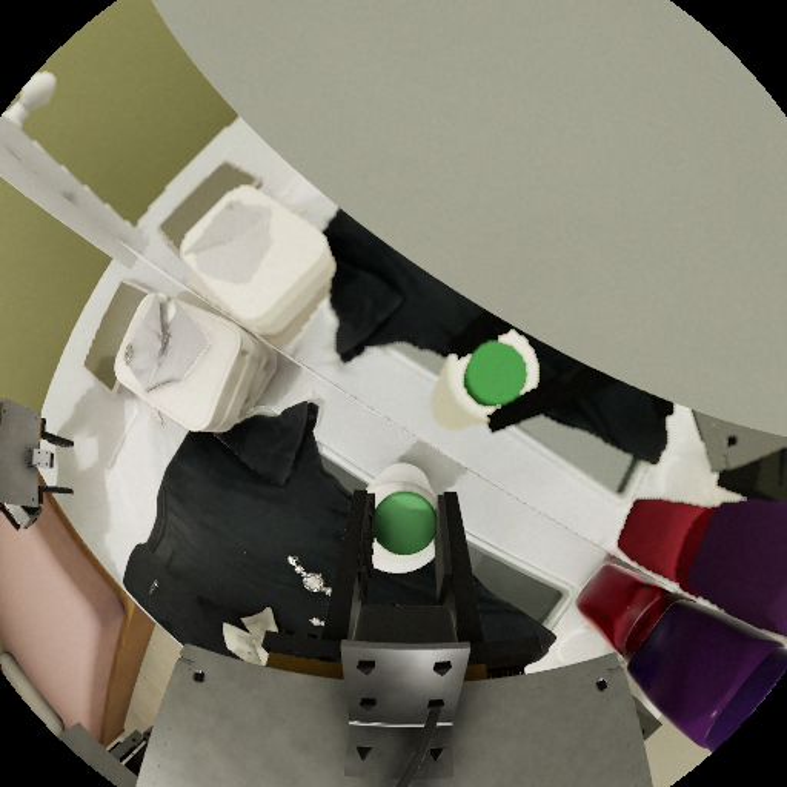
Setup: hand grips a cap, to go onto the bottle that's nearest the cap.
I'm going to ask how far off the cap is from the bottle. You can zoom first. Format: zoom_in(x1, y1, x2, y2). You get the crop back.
zoom_in(310, 430, 470, 590)
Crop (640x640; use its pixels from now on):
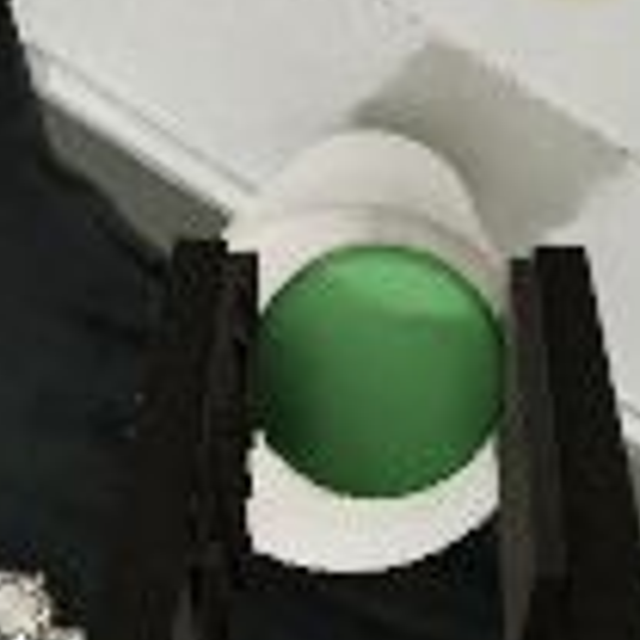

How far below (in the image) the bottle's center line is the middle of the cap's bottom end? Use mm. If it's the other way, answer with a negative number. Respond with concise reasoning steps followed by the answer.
Leading end at (377, 350), bottle at (346, 423)
Gap along the axis ≈ 18.8 mm
Pushed straight on, it lands at (377, 322)
Its miss has a component of 100.5 px up in the image
Scale that way ≈ 6.19 px/mm
Offset = 100.5 / 6.19 = 16.2 mm
=> -16.2

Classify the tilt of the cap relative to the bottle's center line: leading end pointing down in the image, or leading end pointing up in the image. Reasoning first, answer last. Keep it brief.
Leading end at (377, 350)
20 mm back along its center line: (377, 370)
If it were straight, that would be at (376, 386)
The difference has a component of 15.9 px up in the image
At about 7.65 px/mm, that's 15.9 / 7.65 = 2.1 mm
Its back end leans asin(2.1 / 20) = 6° that way, so its leading end points down in the image
=> Down
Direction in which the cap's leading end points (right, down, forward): [0.03, 0.25, 0.97]
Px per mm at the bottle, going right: 6.5
